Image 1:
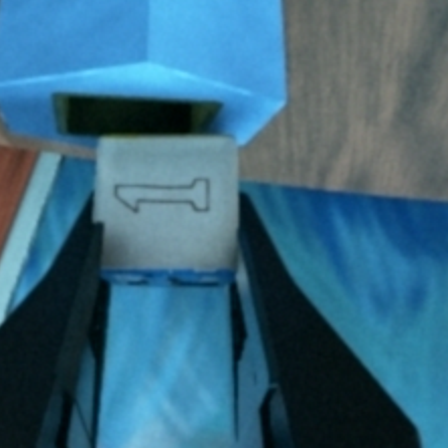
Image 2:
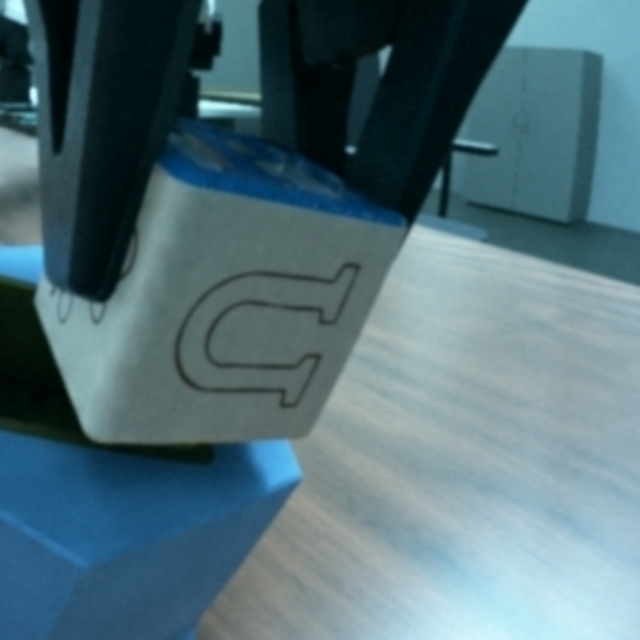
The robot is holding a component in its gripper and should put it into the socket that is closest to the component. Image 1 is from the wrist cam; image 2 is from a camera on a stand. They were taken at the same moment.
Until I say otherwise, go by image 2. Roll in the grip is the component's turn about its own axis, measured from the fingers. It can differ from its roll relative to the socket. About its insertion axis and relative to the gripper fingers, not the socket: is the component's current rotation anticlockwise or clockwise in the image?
anticlockwise
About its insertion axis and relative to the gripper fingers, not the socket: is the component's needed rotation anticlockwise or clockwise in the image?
clockwise
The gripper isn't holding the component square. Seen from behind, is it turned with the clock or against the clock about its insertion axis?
It's turned against the clock.
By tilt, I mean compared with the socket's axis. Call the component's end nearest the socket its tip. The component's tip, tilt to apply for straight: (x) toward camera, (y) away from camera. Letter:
y
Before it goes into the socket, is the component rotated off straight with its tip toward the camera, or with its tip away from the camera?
It's rotated with its tip toward the camera.
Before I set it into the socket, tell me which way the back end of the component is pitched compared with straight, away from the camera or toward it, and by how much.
Away from the camera by 4°
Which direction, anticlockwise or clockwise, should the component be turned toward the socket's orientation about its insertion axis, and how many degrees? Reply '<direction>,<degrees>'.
clockwise,12
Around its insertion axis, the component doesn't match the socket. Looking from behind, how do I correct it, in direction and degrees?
Clockwise by 12°
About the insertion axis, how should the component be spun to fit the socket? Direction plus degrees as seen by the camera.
CW 12°
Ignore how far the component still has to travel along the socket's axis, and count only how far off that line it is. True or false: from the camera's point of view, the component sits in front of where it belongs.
True
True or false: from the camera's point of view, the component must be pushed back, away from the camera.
True
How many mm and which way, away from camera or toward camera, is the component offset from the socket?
3.9 mm toward the camera.
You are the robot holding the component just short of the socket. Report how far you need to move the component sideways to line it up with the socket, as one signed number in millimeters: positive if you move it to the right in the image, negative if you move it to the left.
-11.7 mm
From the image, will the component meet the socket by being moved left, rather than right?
Yes
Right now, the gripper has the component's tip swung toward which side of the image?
Right
